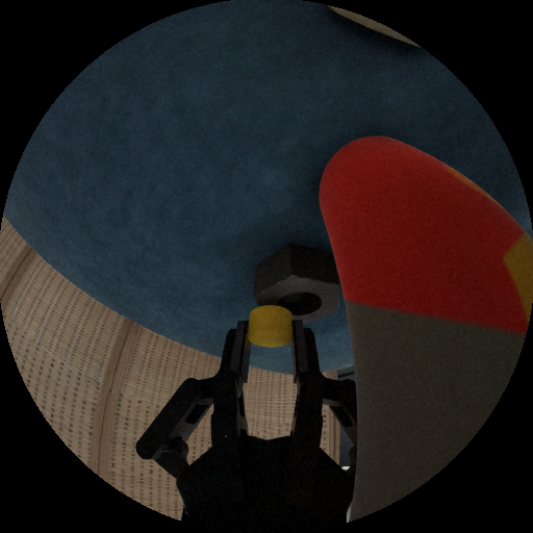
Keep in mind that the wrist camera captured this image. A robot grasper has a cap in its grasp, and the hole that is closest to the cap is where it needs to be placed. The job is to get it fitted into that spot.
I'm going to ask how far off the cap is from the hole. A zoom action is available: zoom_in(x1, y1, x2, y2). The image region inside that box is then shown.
zoom_in(190, 230, 380, 420)
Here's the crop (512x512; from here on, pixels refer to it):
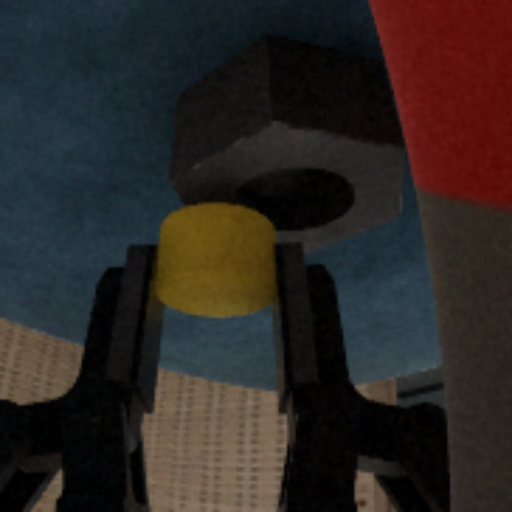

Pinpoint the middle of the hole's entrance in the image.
[294, 202]

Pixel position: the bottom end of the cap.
[217, 232]

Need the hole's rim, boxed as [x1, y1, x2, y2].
[232, 167, 355, 230]

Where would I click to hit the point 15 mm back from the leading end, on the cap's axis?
[215, 285]

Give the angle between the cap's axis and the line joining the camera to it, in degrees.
61°

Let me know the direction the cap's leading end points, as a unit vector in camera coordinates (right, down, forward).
[0.05, -0.72, 0.69]

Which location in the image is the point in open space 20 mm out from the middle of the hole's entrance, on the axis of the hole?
[298, 275]

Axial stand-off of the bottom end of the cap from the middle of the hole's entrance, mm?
5.5 mm

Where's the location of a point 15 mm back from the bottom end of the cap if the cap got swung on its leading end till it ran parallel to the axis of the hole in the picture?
[215, 286]

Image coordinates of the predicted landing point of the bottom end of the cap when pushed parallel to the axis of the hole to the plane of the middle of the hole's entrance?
[218, 214]

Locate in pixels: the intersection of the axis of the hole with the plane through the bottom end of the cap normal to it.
[295, 221]

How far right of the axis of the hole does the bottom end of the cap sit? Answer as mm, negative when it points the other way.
-19.6

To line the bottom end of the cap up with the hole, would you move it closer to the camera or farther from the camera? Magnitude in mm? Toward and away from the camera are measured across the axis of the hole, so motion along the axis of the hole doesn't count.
closer, 5.3 mm
